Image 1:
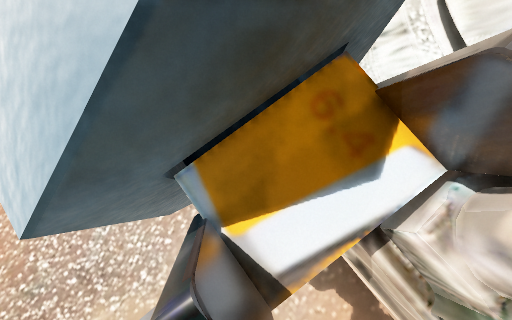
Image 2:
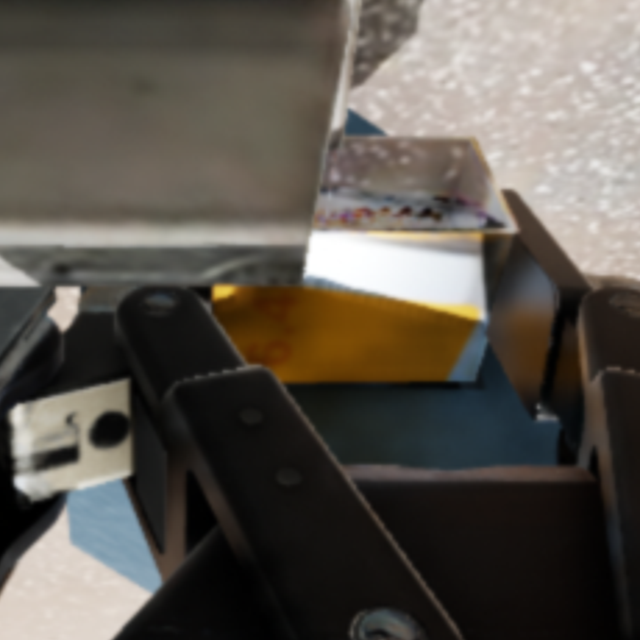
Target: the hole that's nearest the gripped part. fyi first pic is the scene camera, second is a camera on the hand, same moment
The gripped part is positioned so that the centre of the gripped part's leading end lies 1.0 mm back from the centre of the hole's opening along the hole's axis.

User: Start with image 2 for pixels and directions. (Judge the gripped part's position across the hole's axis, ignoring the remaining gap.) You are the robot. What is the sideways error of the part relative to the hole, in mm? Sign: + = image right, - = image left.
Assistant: +1 mm
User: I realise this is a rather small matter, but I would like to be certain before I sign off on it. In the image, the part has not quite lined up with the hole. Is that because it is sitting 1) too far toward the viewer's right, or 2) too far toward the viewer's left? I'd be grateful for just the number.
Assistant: 1
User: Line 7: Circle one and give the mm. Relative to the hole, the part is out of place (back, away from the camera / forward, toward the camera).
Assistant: Forward, toward the camera, 3 mm
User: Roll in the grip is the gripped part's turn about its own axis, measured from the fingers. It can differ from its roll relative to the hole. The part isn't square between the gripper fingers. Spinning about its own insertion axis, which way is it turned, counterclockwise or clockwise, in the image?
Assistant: counterclockwise
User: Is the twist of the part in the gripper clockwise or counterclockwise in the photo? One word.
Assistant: counterclockwise
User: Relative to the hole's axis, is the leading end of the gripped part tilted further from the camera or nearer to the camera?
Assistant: Nearer
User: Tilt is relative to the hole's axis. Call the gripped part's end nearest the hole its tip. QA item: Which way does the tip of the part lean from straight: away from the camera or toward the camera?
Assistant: The tip leans 3° toward the camera.
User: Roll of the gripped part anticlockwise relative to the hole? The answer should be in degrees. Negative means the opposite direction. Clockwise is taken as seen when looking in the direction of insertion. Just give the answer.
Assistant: 2
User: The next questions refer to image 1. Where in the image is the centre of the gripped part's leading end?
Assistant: (262, 127)
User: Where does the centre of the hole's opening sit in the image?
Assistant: (260, 127)
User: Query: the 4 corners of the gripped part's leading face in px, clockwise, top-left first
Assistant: (173, 176), (346, 49), (317, 96), (204, 180)
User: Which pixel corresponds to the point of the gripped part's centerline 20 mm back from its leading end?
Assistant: (305, 183)
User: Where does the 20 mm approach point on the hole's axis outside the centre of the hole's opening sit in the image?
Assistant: (302, 180)
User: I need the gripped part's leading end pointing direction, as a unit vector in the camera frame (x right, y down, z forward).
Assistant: [-0.60, -0.79, 0.11]
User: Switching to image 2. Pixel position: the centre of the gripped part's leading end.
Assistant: (325, 326)
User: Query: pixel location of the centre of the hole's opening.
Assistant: (323, 319)
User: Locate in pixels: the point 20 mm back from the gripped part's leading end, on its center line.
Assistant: (338, 246)
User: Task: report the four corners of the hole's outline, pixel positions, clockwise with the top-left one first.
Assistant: (180, 257), (449, 263), (486, 390), (177, 383)
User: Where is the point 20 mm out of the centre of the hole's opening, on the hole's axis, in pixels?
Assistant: (336, 243)
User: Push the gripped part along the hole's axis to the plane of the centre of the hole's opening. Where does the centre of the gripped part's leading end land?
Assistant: (325, 330)
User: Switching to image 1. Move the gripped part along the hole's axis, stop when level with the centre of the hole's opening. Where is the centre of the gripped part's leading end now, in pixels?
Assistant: (259, 124)
